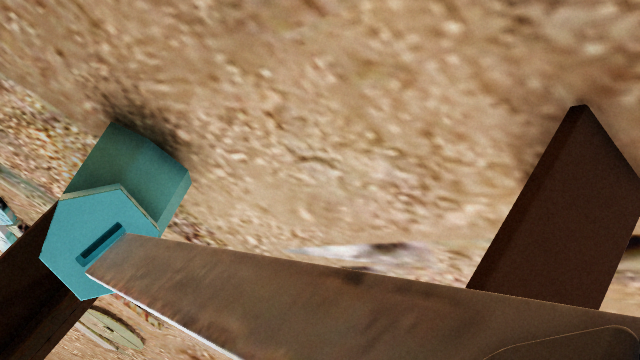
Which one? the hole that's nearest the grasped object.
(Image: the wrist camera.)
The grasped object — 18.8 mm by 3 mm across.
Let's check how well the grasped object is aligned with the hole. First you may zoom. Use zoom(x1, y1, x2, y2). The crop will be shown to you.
zoom(30, 180, 190, 340)
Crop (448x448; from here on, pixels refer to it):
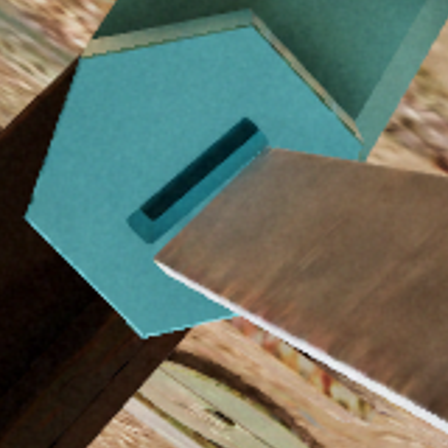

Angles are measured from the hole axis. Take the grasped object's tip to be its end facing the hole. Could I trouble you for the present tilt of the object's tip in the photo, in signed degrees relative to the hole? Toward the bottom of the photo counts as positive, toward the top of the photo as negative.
+6°

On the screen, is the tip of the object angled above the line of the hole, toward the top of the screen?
No

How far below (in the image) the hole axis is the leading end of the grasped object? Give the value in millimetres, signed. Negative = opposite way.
-1.3

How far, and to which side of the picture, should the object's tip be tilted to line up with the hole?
10° to the right

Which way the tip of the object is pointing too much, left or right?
It points too much to the left.

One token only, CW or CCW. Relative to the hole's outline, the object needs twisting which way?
CW
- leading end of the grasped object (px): (218, 209)
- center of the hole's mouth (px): (198, 181)
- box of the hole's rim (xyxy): [123, 115, 271, 247]
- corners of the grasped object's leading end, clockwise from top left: (150, 258), (267, 144), (285, 161), (169, 275)
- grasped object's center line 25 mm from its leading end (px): (259, 223)
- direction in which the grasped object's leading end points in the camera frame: [-0.43, 0.03, 0.90]
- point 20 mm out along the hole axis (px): (197, 208)

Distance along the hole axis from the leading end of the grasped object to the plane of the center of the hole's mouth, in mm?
Can't tell exactly when looking along the axis: roughly 3 to 33 mm. A look from the side would help.
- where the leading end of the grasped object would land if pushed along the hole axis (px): (217, 170)
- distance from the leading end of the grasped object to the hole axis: 2.9 mm
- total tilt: 12 deg
